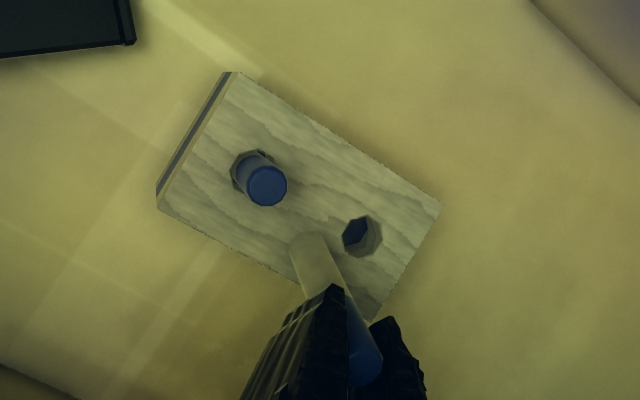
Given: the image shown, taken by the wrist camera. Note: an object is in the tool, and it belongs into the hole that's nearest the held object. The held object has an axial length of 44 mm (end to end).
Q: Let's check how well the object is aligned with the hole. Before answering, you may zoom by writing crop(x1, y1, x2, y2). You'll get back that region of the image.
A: crop(140, 110, 430, 400)
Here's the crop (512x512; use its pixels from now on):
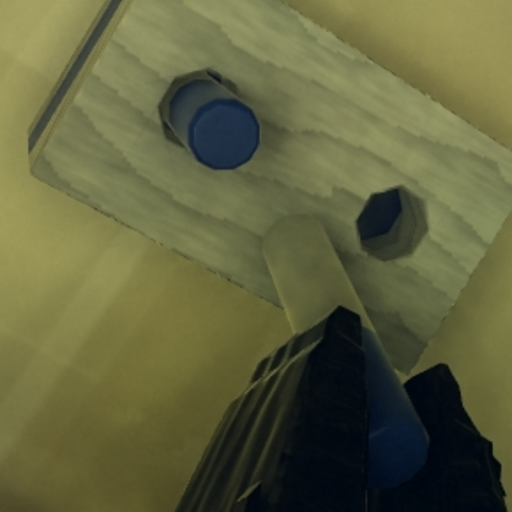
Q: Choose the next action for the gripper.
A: Tilt the object's rear end 13° up in the image, pivoting on its leading end. Move the object 15.3 mm right. Then slide it straight in.
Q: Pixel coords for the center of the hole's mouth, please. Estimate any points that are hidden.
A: (393, 225)
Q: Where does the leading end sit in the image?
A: (293, 241)
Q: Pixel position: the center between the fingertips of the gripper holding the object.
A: (352, 372)
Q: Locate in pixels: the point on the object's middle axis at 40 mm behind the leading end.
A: (378, 432)
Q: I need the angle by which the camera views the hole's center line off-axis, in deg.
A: 25°
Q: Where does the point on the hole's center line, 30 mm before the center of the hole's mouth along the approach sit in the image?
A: (481, 294)
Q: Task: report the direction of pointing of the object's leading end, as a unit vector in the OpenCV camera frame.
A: [-0.23, -0.42, 0.88]
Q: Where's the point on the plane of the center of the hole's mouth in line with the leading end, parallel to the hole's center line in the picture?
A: (288, 235)
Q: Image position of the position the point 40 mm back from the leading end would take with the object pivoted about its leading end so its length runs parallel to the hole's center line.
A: (393, 353)
